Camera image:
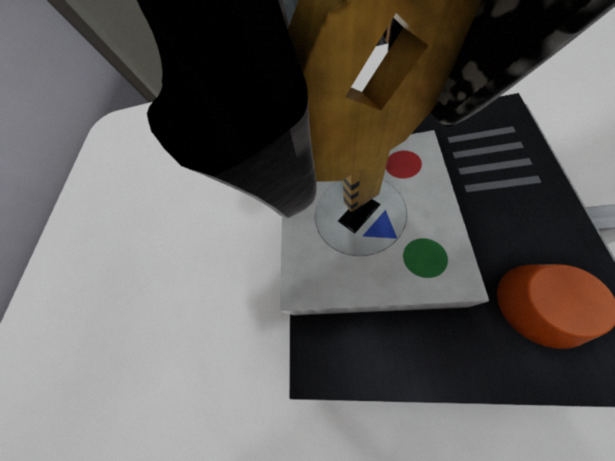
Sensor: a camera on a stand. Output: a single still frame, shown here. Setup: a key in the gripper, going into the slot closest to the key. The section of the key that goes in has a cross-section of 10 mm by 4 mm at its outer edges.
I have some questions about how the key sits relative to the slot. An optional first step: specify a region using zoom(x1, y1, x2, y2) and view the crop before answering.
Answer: zoom(250, 90, 450, 290)
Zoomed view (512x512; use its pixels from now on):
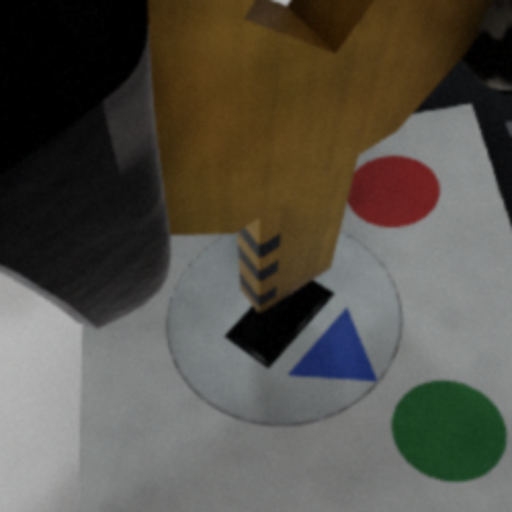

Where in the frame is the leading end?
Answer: (284, 288)

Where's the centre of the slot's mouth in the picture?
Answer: (279, 315)

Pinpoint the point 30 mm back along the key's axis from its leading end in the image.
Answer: (302, 113)

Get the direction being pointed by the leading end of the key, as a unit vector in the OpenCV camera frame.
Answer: [0.16, 0.32, 0.93]

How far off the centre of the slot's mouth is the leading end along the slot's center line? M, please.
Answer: 0.007 m

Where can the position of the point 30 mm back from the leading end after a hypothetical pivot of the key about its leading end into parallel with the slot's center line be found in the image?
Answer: (275, 89)

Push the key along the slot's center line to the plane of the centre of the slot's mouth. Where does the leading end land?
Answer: (285, 317)

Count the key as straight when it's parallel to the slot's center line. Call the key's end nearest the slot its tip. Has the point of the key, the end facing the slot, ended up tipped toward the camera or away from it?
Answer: Away from it

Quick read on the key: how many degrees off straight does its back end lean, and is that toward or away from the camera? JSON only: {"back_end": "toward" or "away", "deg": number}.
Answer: {"back_end": "toward", "deg": 5}

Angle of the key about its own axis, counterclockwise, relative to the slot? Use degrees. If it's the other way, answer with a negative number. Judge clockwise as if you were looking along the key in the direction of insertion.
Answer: -16

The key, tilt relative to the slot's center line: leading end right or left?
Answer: Left

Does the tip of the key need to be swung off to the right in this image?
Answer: Yes.

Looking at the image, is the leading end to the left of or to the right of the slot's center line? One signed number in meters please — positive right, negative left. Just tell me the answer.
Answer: 0.001
